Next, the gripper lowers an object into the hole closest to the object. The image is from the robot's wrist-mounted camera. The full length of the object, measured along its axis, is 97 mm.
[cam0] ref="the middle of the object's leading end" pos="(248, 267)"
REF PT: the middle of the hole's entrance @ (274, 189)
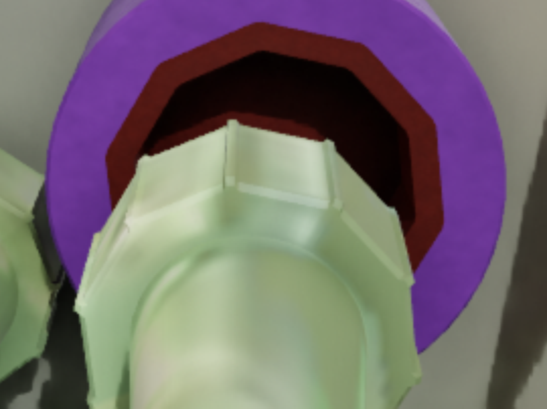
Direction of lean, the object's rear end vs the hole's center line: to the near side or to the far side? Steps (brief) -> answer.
If it were straight, the object would be seen about 23° from end-on
It's seen about 26° from end-on
Its rear end leans 26 - 23 = 3° to the far side, so its leading end points to the near side
Final answer: far side
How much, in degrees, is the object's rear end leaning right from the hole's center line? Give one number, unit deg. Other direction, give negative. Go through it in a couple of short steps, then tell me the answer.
Leading end at (248, 267)
20 mm back along its center line: (248, 372)
If it were straight, that would be at (251, 362)
The difference has a component of 4.1 px left
At about 11.46 px/mm, that's 4.1 / 11.46 = 0.4 mm
Its rear end leans asin(0.4 / 20) = 1° that way, so its leading end points right
Final answer: -1
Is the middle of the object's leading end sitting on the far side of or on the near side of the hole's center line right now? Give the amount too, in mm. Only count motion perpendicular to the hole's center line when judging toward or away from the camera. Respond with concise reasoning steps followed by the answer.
Leading end at (248, 267), hole at (274, 189)
Gap along the axis ≈ 18.6 mm
Pushed straight in, it lands at (246, 202)
Its miss has a component of 11.1 px to the far side
Scale that way ≈ 8.25 px/mm
Offset = 11.1 / 8.25 = 1.3 mm
Final answer: far side, 1.3 mm
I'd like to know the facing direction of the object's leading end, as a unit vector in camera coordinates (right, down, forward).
[0.04, -0.20, 0.98]
